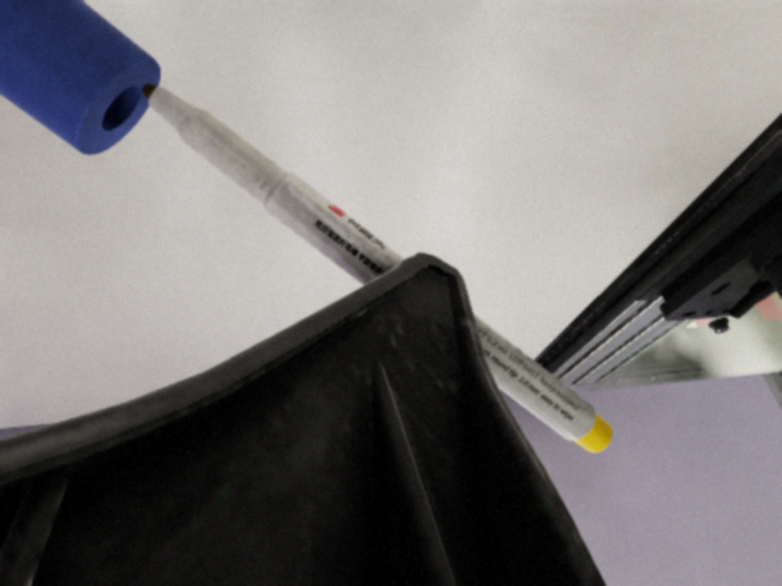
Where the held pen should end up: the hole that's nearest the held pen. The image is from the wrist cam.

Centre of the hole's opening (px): (122, 108)
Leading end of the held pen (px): (144, 86)
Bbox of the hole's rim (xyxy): [102, 85, 140, 131]
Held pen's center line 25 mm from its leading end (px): (251, 169)
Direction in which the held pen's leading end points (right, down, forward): [-0.77, -0.59, -0.23]
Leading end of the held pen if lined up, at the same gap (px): (132, 116)
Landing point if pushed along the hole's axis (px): (133, 78)

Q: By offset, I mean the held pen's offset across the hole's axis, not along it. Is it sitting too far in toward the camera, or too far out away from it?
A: Too far in toward the camera

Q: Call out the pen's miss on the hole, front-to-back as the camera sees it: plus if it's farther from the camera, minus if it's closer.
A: -4.9 mm

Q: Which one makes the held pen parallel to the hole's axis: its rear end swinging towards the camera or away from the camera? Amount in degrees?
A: 1° away

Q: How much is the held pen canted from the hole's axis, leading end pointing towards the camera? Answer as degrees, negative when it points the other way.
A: -1

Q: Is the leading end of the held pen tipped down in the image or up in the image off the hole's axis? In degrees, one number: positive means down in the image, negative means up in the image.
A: 1
